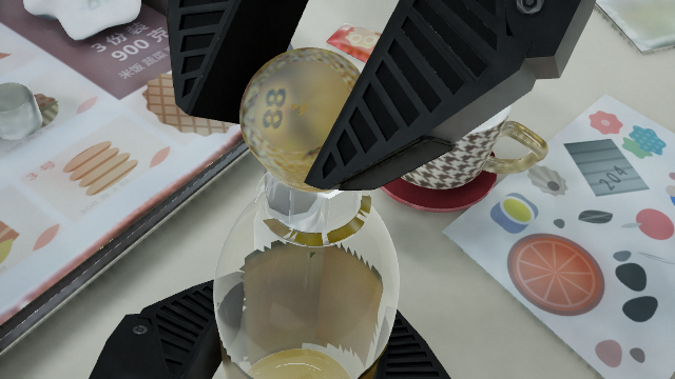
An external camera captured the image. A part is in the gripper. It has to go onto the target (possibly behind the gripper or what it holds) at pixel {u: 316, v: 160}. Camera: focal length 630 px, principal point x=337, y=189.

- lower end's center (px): x=319, y=132
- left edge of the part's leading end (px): x=259, y=133
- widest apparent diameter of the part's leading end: 125 px
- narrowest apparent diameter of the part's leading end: 113 px
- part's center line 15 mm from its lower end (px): x=303, y=108
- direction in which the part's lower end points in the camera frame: [0.21, 0.28, 0.94]
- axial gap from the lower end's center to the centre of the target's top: 10 mm
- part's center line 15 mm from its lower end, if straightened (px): x=323, y=86
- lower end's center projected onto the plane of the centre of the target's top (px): x=317, y=159

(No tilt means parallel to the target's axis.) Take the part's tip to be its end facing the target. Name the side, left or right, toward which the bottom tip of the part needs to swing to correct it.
left

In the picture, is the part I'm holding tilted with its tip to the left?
No

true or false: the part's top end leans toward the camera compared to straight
true

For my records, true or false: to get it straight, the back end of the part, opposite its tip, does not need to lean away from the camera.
False

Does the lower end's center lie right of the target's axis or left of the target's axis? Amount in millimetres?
0 mm
